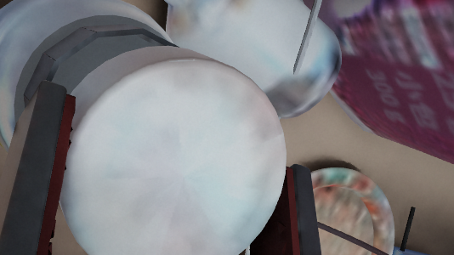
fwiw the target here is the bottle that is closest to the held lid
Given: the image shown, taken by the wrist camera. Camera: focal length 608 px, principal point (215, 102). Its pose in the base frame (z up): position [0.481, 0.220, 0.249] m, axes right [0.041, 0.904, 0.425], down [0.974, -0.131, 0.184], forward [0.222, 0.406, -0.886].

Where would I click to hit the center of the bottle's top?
(125, 118)
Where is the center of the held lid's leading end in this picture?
(156, 149)
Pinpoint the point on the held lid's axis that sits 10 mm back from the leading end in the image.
(169, 162)
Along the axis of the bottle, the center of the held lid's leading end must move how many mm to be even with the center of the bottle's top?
8.8 mm
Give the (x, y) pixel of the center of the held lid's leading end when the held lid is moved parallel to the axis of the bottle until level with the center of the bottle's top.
(145, 140)
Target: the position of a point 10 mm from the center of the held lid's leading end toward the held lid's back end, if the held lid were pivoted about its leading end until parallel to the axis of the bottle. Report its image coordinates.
(171, 160)
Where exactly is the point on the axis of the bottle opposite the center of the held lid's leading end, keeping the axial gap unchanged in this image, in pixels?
(136, 125)
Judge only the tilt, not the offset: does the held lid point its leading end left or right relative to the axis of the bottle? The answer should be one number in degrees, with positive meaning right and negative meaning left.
3
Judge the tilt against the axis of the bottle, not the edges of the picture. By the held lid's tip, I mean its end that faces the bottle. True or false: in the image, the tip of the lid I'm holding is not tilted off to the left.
True
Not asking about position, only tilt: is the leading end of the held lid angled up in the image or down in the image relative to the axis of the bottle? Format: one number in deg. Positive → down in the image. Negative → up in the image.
-2
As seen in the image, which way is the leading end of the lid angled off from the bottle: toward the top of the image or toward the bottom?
top
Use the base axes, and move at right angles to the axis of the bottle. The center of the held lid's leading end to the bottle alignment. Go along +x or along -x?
-x
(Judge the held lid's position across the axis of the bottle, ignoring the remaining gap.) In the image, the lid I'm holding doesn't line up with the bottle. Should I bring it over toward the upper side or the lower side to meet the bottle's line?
upper
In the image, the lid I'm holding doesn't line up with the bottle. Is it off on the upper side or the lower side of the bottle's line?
lower
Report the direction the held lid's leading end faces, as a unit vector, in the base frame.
[-0.03, 0.06, -1.00]
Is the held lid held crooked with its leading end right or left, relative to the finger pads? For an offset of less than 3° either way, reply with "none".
none
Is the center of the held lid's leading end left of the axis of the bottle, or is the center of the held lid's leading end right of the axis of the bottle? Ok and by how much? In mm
5.0 mm right
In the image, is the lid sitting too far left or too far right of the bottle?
Right
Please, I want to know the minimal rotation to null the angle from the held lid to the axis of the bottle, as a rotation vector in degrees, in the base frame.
[-3, -2, 0]
